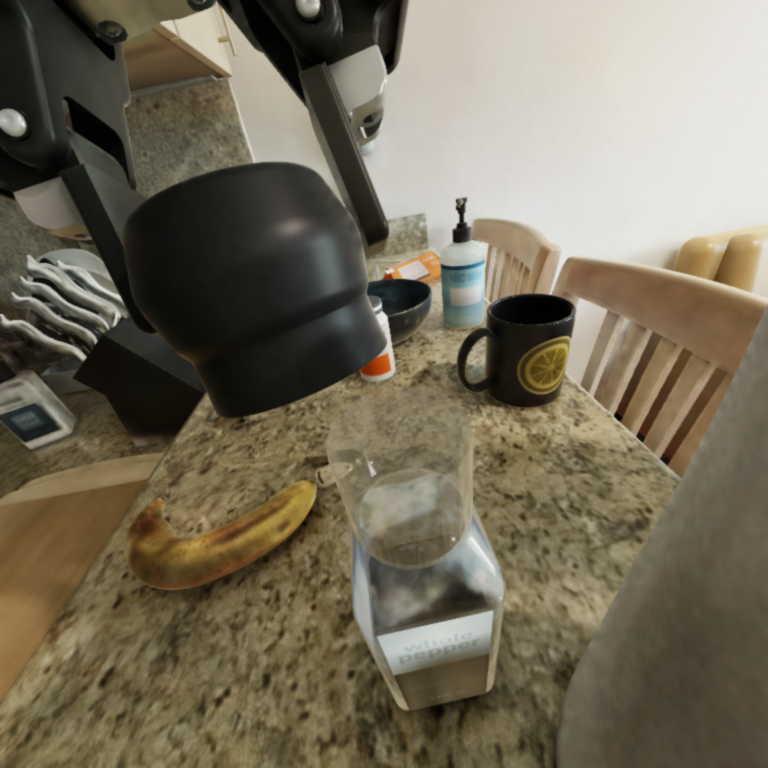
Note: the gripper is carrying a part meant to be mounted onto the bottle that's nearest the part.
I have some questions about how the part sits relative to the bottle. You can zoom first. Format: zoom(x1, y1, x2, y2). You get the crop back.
zoom(170, 120, 620, 570)
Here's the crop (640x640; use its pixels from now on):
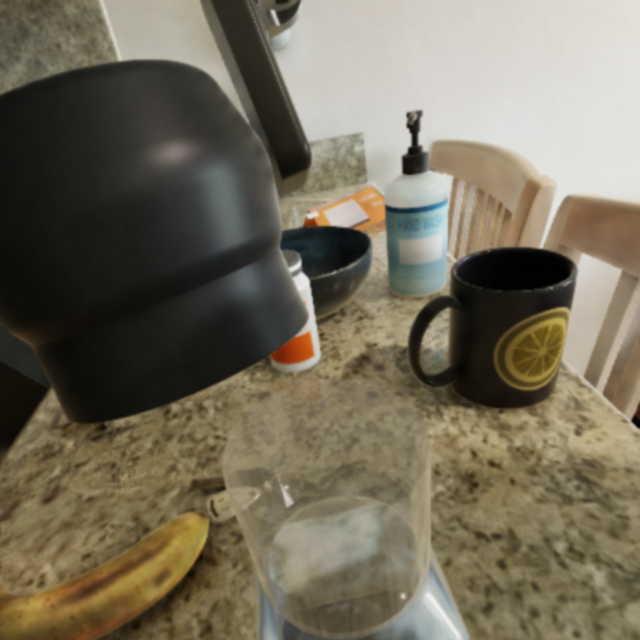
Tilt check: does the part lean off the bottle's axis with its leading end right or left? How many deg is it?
right, 8°
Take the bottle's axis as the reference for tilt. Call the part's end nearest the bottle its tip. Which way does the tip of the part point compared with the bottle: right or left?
Right
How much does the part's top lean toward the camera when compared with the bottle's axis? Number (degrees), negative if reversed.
-15
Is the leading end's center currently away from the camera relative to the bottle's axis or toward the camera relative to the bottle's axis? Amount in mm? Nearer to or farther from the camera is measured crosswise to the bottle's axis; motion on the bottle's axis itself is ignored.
away, 7 mm
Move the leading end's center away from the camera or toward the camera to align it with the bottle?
toward
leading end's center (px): (192, 357)
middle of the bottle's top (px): (322, 437)
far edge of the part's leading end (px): (200, 331)
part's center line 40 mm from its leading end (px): (89, 136)
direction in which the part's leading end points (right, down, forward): [0.33, 0.88, 0.33]
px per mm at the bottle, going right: 4.7
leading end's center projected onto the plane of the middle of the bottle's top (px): (222, 443)
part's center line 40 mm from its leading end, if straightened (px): (110, 121)
